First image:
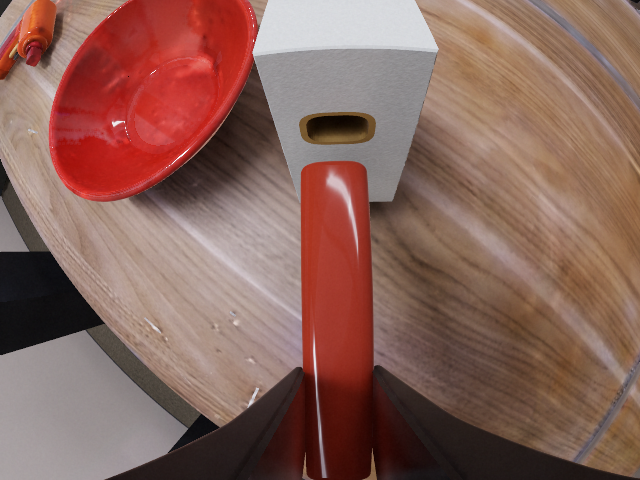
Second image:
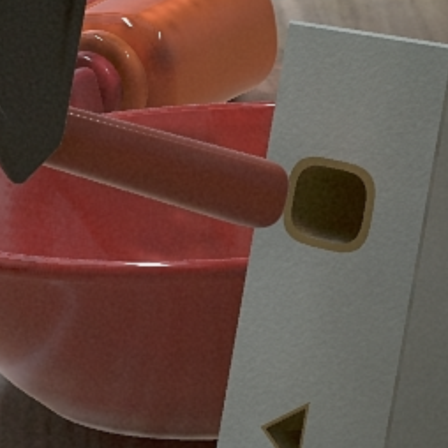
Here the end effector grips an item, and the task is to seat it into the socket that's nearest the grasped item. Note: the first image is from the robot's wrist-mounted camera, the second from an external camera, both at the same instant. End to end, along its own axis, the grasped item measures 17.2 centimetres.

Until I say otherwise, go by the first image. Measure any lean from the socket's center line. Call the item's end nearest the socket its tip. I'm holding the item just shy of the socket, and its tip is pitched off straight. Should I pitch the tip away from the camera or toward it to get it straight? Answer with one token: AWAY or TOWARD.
TOWARD
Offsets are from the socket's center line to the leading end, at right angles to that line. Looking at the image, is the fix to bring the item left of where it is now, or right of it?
The fix is to bring it right.
